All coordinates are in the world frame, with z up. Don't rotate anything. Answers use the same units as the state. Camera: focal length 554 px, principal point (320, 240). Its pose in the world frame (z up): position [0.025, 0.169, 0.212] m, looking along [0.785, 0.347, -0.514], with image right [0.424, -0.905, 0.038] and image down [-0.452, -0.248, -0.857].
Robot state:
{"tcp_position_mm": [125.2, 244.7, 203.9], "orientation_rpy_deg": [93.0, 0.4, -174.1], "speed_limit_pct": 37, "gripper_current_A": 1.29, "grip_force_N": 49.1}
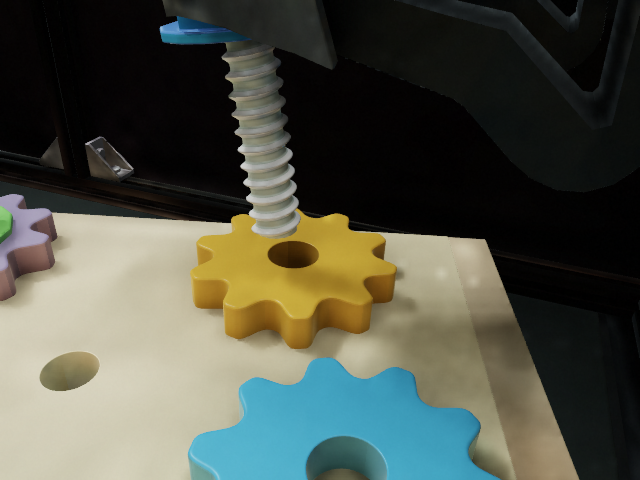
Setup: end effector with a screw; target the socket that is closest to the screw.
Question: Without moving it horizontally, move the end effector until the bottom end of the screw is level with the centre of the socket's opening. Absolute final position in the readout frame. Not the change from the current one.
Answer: [125.2, 244.7, 192.9]

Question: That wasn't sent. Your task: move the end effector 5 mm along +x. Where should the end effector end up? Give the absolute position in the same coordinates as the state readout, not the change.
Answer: [130.2, 244.7, 203.9]
